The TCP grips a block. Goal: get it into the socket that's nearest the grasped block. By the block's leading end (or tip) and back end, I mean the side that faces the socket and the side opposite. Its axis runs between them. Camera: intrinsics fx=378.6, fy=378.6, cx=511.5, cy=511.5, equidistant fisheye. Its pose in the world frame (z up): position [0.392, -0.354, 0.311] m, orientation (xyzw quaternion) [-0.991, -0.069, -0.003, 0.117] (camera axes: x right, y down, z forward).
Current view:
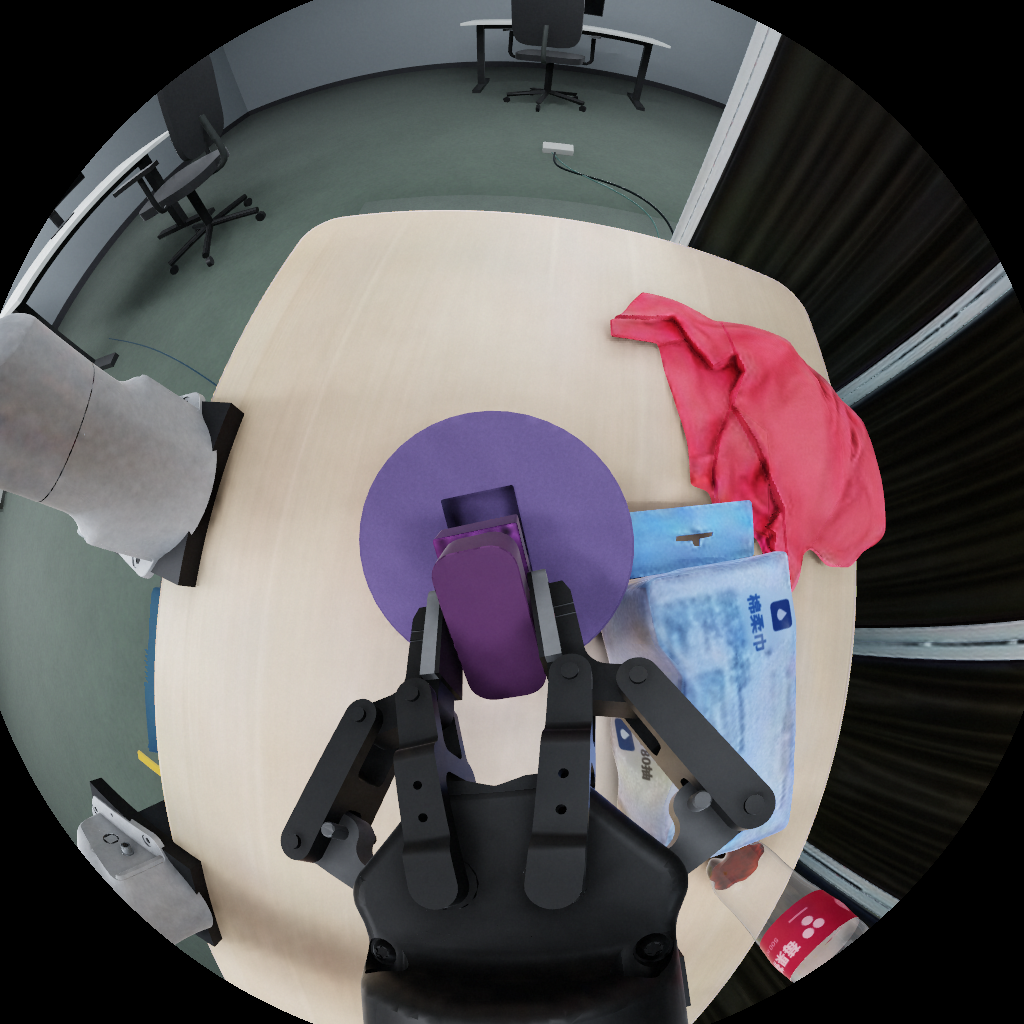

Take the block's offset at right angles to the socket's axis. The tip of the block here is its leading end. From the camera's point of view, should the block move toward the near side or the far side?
Toward the near side.
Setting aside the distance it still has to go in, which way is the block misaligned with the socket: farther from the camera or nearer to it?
Farther
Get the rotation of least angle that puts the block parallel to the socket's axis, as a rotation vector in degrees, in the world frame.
[0, 0, 0]
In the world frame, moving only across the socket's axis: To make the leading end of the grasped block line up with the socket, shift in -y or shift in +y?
+y
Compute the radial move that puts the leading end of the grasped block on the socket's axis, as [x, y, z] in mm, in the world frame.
[-5.5, 2.9, 1.4]
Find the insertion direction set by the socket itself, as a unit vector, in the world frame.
[0.00, 0.43, -0.90]
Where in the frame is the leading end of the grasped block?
(497, 593)
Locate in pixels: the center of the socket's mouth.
(492, 557)
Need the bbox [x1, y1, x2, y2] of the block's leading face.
[440, 512, 549, 660]
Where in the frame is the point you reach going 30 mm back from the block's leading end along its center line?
(491, 628)
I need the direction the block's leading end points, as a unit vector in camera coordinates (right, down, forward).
[0.03, -0.21, 0.98]
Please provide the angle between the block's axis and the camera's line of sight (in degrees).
25°
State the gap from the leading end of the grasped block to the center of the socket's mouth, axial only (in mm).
34 mm
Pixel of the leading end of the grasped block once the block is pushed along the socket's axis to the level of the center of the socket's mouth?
(502, 565)
